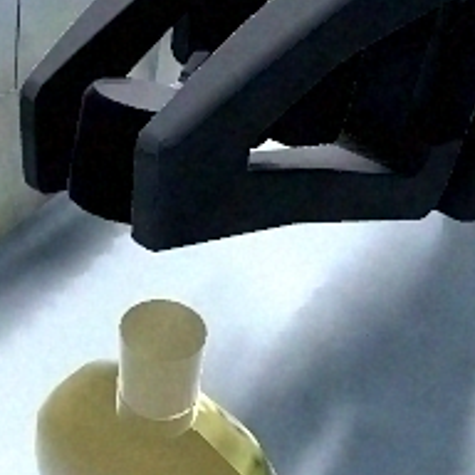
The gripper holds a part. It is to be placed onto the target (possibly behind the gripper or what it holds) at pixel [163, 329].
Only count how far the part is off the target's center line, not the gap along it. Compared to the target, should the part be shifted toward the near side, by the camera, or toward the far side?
Toward the near side, 8.7 mm.
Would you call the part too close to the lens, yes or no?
No
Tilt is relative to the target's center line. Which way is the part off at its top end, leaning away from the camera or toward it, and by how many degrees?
Away from the camera, 8.8°
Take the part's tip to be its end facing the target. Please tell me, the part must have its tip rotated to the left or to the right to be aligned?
To the right.
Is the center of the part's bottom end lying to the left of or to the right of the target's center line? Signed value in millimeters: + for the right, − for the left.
-6.3
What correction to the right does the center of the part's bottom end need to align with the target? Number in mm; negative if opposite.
6.3
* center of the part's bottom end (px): (124, 200)
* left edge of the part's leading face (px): (66, 188)
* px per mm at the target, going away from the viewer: 5.4
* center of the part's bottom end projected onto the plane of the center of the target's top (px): (119, 281)
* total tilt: 10.6°
